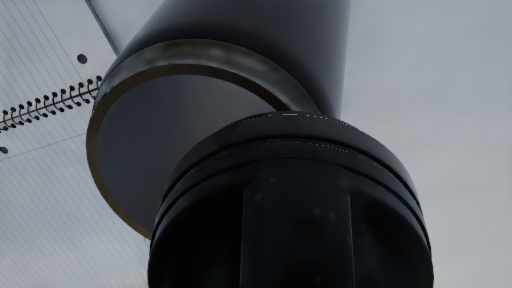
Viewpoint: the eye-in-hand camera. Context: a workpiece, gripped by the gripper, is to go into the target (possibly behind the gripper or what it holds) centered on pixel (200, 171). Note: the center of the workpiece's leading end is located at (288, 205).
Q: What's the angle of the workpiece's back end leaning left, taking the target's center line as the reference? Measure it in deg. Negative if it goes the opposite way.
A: -7
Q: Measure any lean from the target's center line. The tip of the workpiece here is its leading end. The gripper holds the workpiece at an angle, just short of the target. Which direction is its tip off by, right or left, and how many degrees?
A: Left, 7 degrees
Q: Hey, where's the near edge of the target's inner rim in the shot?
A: (222, 79)
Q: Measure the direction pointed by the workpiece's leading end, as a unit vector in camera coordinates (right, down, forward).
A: [0.05, -0.57, 0.82]
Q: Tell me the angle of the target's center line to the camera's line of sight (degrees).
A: 39 degrees
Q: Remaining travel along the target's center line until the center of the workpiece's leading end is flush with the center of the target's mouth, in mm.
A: 6 mm
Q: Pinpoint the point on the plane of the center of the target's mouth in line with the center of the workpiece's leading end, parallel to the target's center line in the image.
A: (291, 192)
